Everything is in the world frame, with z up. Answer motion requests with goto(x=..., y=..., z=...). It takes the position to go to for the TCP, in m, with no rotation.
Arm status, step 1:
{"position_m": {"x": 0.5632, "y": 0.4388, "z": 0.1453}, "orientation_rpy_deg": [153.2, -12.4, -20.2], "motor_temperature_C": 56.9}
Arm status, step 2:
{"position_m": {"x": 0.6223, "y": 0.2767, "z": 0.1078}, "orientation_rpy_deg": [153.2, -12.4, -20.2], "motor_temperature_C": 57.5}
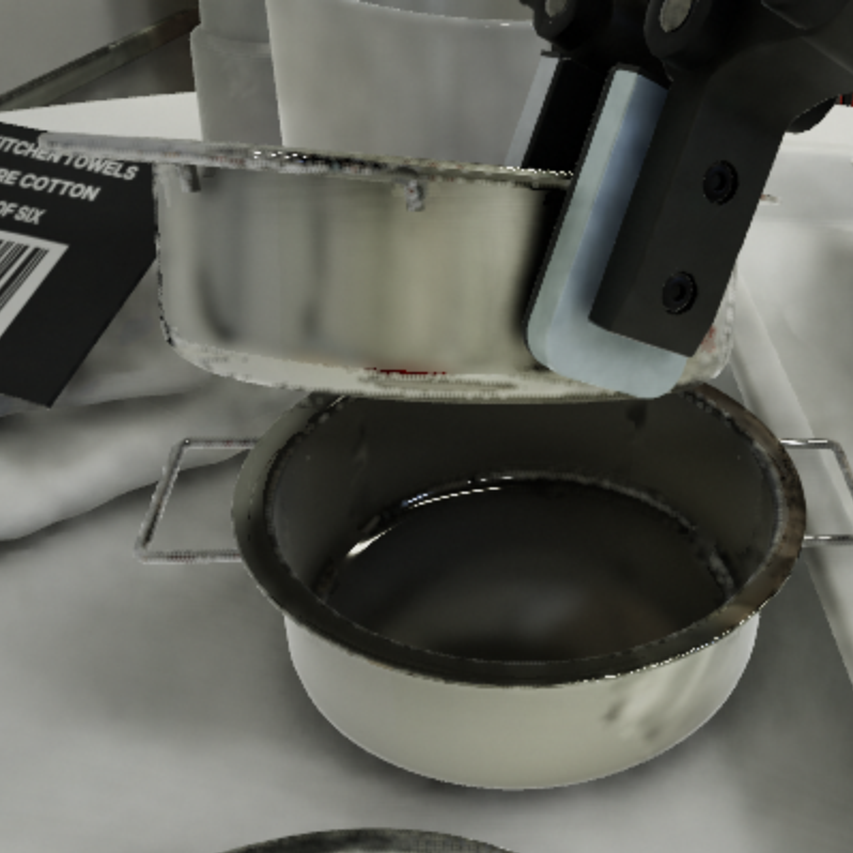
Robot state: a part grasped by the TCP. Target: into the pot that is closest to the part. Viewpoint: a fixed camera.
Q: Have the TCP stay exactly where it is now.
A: goto(x=0.6223, y=0.2767, z=0.1078)
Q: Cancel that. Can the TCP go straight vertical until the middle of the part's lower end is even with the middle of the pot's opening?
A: goto(x=0.6223, y=0.2767, z=0.0824)
